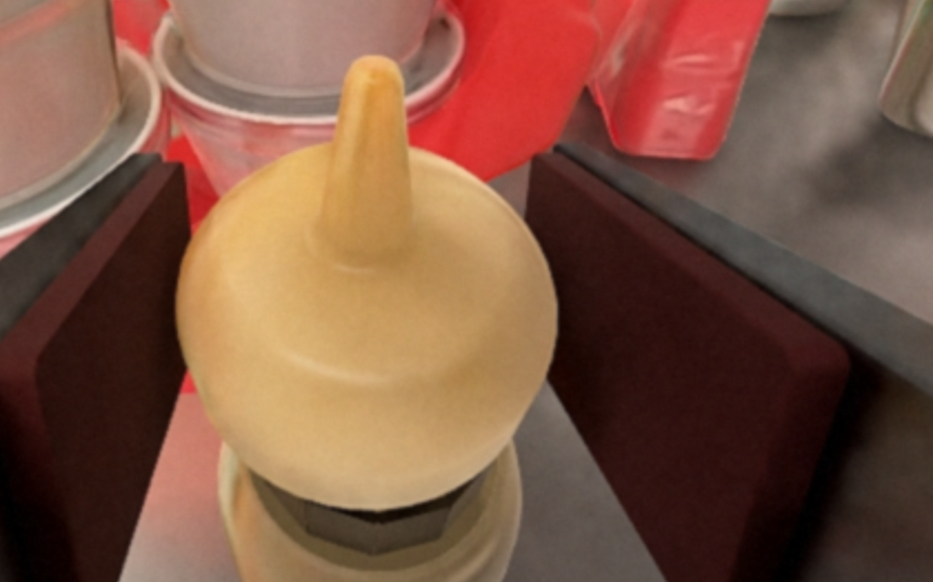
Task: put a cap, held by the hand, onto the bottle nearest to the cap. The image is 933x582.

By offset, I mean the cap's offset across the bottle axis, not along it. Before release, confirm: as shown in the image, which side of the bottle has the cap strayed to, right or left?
Left
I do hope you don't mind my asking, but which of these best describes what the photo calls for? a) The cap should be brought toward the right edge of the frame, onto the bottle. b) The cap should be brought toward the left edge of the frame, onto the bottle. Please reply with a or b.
a
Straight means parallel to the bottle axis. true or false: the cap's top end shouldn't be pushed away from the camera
false
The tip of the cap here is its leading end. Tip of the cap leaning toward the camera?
No
